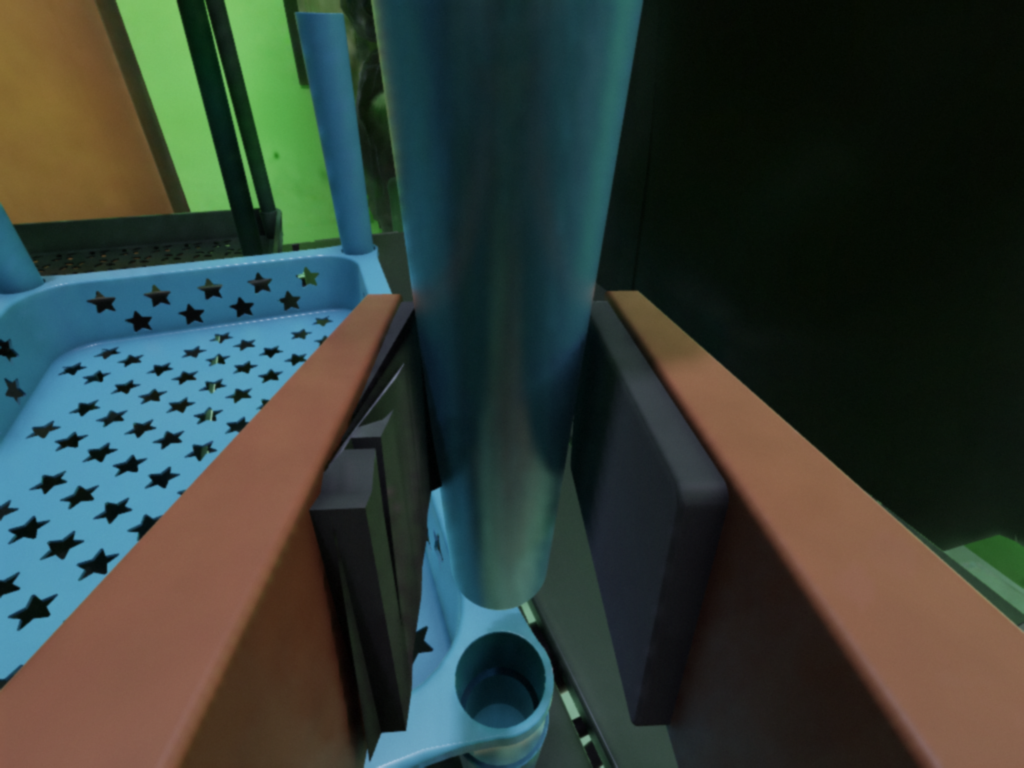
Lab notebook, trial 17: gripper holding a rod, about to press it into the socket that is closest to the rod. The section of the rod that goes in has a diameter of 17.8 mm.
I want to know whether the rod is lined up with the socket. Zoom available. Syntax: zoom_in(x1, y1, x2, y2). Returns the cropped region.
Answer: zoom_in(250, 190, 820, 760)
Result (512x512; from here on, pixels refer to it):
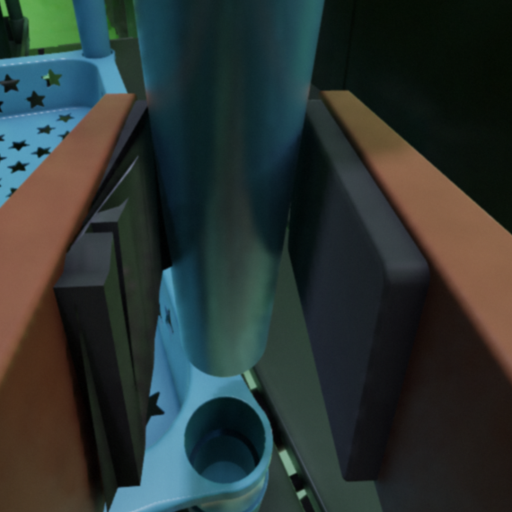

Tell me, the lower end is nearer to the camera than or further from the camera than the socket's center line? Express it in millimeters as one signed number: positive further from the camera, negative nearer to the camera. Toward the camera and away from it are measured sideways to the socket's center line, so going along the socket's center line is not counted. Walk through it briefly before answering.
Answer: Lower end at (224, 337), socket at (224, 436)
Gap along the axis ≈ 33.4 mm
Pushed straight in, it lands at (223, 416)
Its miss has a component of 20.0 px further from the camera
Scale that way ≈ 4.27 px/mm
Offset = 20.0 / 4.27 = 4.7 mm
Final answer: 4.7

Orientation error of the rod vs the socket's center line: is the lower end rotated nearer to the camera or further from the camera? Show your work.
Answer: If it were straight, the rod would be seen about 34° from end-on
It's seen about 29° from end-on
Its top leans 34 - 29 = 5° nearer to the camera, so its lower end points further from the camera
Final answer: Further
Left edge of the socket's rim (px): (184, 436)
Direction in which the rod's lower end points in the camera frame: [-0.02, 0.76, 0.65]
